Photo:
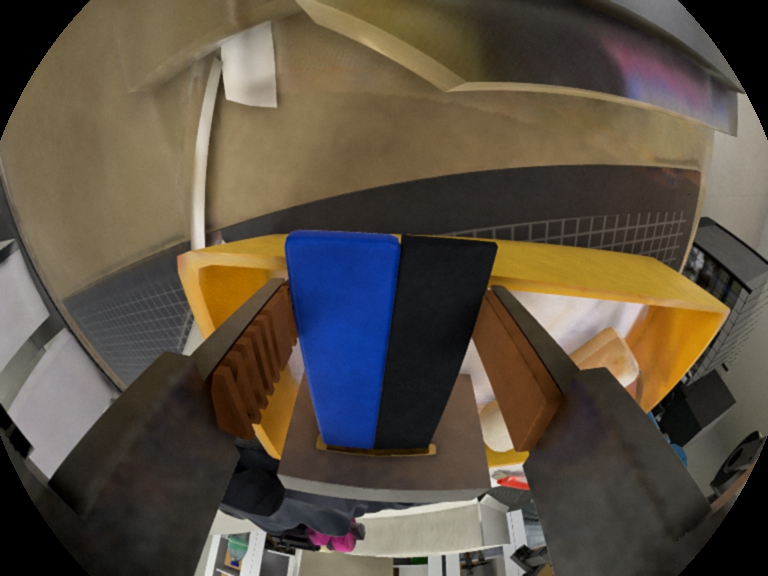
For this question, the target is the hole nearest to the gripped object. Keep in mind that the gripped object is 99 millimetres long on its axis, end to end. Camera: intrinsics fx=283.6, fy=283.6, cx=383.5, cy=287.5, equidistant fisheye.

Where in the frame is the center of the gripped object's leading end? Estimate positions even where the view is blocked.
x=376, y=445

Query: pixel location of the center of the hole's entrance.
x=377, y=448

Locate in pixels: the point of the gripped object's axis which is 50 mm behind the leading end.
x=385, y=381

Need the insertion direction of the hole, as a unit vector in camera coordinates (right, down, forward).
[-0.14, 0.81, 0.56]

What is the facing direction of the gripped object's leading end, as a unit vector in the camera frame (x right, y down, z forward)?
[-0.07, 0.82, 0.57]

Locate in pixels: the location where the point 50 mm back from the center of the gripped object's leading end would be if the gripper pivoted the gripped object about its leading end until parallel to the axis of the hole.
x=396, y=382

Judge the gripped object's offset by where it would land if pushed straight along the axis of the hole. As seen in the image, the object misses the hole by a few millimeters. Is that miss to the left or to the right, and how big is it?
To the left, 1 mm

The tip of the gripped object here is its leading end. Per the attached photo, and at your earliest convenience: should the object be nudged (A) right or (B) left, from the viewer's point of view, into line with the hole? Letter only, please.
A

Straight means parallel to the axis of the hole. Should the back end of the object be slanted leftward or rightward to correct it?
It should be slanted rightward.

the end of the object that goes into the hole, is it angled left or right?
right
